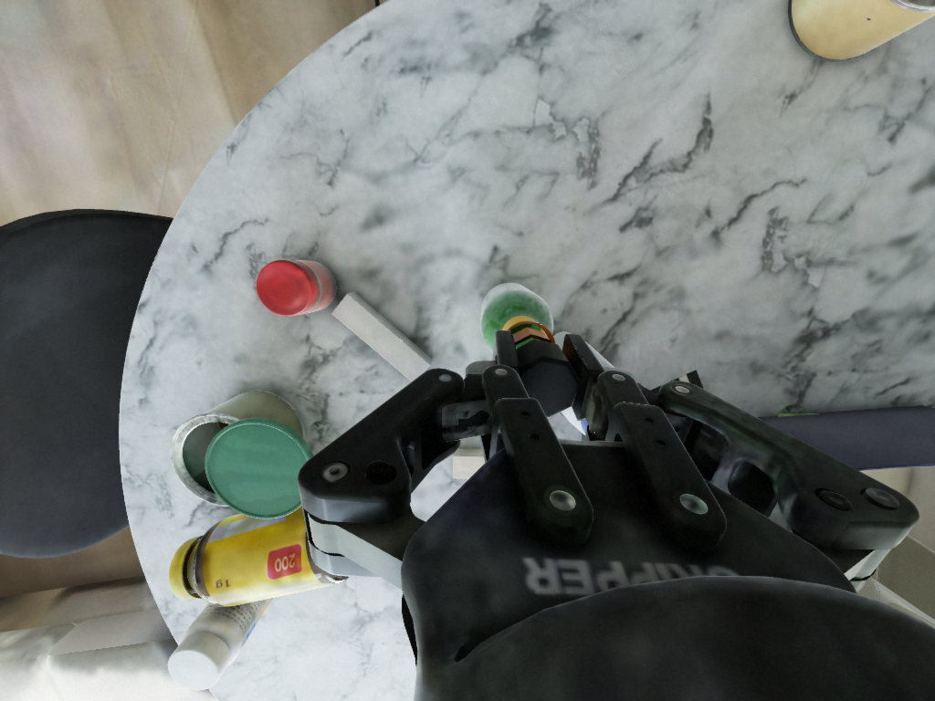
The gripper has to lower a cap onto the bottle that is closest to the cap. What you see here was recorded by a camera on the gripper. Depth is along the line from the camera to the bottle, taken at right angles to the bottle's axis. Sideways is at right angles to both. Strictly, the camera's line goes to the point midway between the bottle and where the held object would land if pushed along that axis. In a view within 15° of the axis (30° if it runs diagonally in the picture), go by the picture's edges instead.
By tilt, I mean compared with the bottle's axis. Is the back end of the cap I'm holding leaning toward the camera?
No.
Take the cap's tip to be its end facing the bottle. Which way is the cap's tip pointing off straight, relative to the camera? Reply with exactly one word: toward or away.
toward
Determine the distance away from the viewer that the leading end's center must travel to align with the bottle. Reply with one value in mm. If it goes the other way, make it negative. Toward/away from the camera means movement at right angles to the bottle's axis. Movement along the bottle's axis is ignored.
-3
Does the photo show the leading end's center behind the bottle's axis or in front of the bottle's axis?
behind
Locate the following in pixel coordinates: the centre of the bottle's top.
[532, 358]
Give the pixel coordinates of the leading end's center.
[536, 366]
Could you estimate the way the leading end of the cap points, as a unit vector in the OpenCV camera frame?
[-0.01, -0.37, 0.93]
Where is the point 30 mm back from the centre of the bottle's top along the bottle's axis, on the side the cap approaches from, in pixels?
[543, 379]
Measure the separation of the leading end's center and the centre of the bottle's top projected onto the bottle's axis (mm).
2
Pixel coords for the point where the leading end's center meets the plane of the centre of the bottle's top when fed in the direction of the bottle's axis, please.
[535, 365]
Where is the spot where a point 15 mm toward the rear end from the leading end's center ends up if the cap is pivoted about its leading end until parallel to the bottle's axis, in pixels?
[541, 376]
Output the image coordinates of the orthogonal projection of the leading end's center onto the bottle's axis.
[533, 360]
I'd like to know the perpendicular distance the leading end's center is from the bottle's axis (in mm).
3
